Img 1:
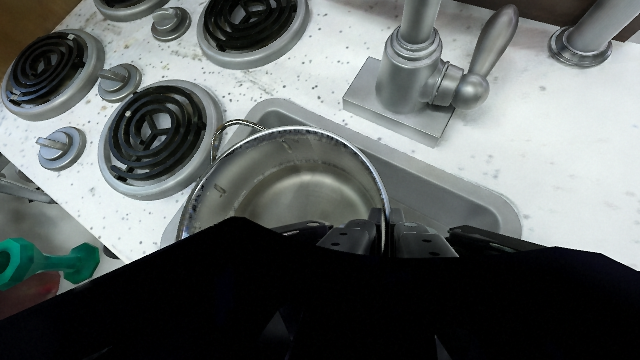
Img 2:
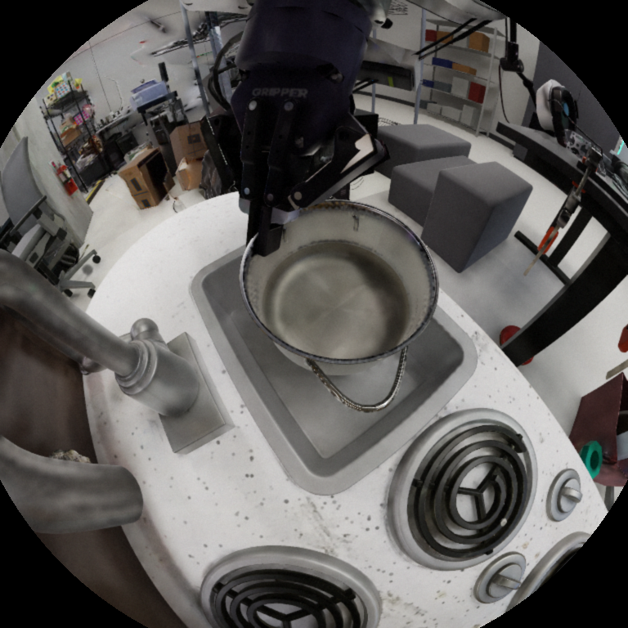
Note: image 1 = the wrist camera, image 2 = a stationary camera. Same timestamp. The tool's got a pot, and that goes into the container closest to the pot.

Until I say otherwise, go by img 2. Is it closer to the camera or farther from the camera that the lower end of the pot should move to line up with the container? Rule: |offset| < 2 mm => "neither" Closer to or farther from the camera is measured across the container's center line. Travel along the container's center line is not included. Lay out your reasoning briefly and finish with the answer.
Leading end at x=335, y=307, container at x=318, y=312
Gap along the axis ≈ 6.8 mm
Pushed straight in, it lands at x=335, y=311
Its miss has a component of 0.1 px closer to the camera
Scale that way ≈ 0.98 px/mm
Offset = 0.1 / 0.98 = 0.1 mm
Answer: neither
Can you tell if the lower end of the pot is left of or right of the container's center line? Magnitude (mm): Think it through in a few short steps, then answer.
Leading end at x=335, y=307, container at x=318, y=312
Gap along the axis ≈ 6.8 mm
Pushed straight in, it lands at x=335, y=311
Its miss has a component of 16.5 px right
Scale that way ≈ 1.16 px/mm
Offset = 16.5 / 1.16 = 14.2 mm
Answer: Right, 14.2 mm
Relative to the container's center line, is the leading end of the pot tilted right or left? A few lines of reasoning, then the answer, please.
Leading end at x=335, y=307
50 mm back along its center line: x=339, y=273
If it were straight, that would be at x=336, y=267
The difference has a component of 3.2 px right
At about 1.49 px/mm, that's 3.2 / 1.49 = 2.1 mm
Its tail end leans asin(2.1 / 50) = 2° that way, so its leading end points left
Answer: Left
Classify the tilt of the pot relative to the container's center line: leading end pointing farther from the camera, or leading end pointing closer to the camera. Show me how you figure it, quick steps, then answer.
Leading end at x=335, y=307
50 mm back along its center line: x=339, y=273
If it were straight, that would be at x=336, y=267
The difference has a component of 5.8 px closer to the camera
At about 1.11 px/mm, that's 5.8 / 1.11 = 5.2 mm
Its tail end leans asin(5.2 / 50) = 6° that way, so its leading end points farther from the camera
Answer: Farther
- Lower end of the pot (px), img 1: x=305, y=239
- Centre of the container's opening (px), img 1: x=323, y=232
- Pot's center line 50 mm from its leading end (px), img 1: x=282, y=225
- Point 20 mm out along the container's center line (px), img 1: x=319, y=229
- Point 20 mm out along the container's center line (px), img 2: x=317, y=298
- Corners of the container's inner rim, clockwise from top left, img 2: x=198, y=278, x=317, y=217, x=468, y=354, x=319, y=484
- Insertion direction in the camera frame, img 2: [0.06, 0.53, 0.85]
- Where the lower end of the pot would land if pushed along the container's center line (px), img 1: x=307, y=239
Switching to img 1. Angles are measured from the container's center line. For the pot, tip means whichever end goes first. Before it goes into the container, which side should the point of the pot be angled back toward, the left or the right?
It should be angled back toward the left.
